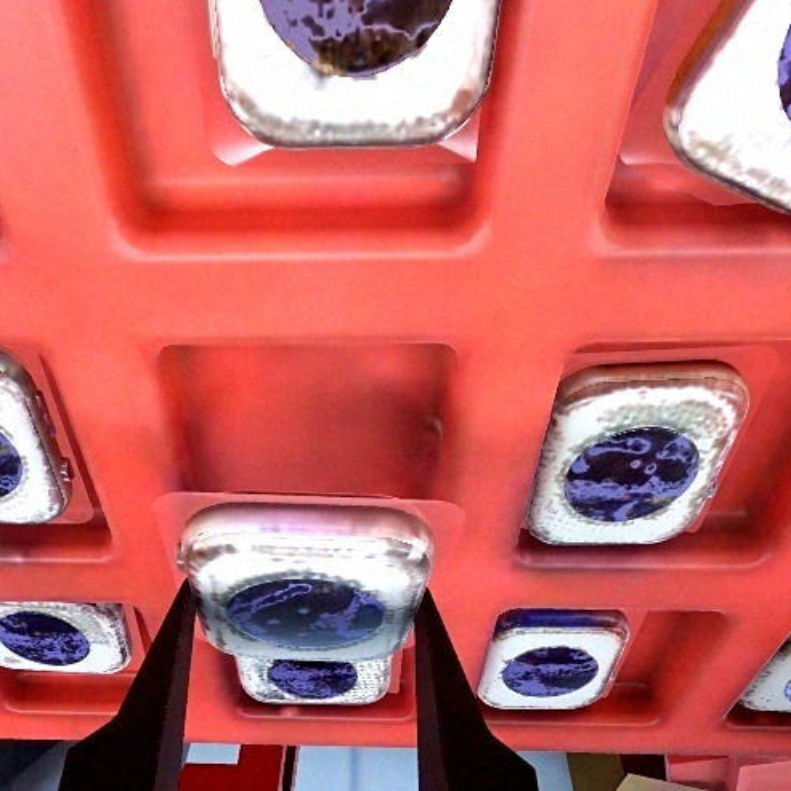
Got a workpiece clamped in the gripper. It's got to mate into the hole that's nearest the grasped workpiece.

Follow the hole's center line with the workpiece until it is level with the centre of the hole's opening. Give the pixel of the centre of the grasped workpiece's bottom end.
(313, 446)

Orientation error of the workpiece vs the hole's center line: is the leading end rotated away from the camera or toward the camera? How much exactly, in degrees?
11° toward

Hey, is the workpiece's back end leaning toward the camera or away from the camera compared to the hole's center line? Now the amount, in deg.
11° away

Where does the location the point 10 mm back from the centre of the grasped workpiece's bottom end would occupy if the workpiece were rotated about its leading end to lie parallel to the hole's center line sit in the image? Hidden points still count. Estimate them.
(305, 610)

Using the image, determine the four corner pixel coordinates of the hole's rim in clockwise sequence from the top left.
(137, 344), (473, 338), (439, 562), (192, 562)

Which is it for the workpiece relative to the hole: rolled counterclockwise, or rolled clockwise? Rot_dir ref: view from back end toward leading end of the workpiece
Clockwise

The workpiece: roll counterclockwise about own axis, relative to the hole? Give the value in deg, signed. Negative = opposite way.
-4

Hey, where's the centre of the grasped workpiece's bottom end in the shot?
(307, 563)

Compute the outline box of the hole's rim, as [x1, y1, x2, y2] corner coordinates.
[137, 338, 473, 562]

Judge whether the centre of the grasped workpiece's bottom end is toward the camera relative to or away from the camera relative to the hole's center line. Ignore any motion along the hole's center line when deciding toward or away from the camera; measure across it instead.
Toward

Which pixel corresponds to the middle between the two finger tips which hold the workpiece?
(306, 585)

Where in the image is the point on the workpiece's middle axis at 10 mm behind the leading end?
(305, 616)

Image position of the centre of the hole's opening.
(309, 468)

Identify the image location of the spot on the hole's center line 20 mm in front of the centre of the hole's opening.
(305, 540)
